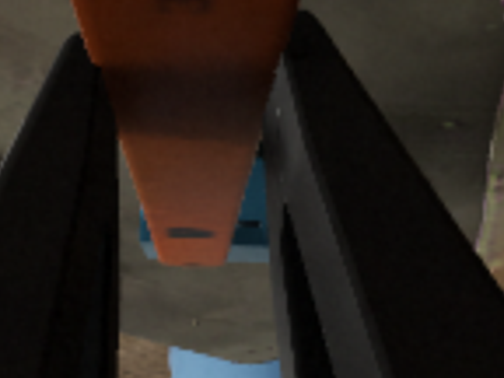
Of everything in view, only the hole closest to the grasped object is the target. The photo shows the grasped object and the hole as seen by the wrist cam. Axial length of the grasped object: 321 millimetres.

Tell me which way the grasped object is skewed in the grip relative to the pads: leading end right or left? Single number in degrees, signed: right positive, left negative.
1

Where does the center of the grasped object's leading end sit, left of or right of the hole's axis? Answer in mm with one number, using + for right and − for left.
-8.8

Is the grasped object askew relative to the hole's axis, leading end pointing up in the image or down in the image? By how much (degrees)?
down, 1°

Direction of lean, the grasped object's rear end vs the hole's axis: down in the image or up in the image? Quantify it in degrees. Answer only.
up, 1°

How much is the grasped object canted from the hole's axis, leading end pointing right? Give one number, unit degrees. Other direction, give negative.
0

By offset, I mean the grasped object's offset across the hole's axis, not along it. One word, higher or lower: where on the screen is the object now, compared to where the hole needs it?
lower

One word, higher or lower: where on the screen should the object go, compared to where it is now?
higher

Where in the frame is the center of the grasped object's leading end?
(192, 265)

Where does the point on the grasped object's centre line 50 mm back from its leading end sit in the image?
(191, 232)

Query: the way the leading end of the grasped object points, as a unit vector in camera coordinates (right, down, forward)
[0.07, 0.31, 0.95]

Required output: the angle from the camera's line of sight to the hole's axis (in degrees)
9°

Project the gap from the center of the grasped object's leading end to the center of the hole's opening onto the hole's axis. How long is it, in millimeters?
Unclear when looking along the axis: probably 0 to 19 mm. A side view would help.

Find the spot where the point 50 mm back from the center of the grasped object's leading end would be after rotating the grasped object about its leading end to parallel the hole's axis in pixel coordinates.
(190, 236)

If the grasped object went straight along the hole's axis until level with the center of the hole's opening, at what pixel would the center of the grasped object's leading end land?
(192, 266)

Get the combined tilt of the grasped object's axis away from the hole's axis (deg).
1°
